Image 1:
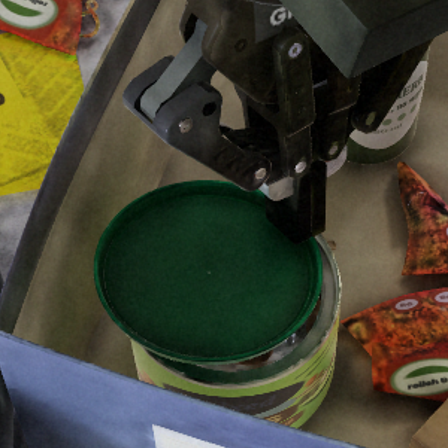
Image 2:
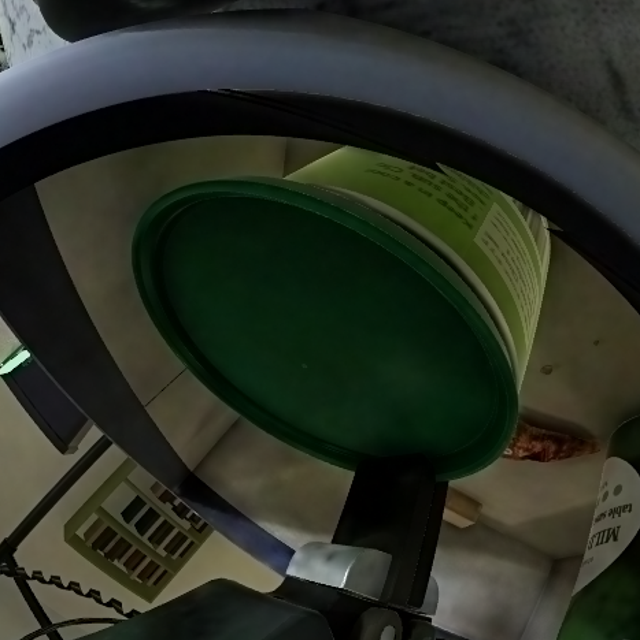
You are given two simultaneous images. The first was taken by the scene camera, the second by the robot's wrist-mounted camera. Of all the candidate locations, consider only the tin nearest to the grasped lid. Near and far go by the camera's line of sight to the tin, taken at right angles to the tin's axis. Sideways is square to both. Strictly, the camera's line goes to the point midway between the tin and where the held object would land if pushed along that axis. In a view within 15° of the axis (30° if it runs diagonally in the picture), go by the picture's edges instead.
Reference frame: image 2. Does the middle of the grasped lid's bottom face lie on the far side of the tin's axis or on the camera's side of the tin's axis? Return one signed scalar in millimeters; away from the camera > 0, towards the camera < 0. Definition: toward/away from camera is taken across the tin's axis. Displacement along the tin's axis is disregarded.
-7.5

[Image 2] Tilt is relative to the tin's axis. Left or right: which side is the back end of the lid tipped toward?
Right
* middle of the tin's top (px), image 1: x=232, y=285
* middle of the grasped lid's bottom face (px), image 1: x=208, y=274
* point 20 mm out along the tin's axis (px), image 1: x=231, y=260
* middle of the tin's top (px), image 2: x=336, y=358
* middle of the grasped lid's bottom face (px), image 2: x=307, y=361
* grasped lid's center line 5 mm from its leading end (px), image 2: x=295, y=379
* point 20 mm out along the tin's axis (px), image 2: x=287, y=418
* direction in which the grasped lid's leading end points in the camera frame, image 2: [0.42, -0.68, 0.60]
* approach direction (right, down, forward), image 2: [0.53, -0.60, 0.60]
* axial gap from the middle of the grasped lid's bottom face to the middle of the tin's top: 10.0 mm
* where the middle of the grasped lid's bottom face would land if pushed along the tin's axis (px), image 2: x=332, y=332
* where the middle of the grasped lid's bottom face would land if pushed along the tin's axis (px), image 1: x=209, y=286
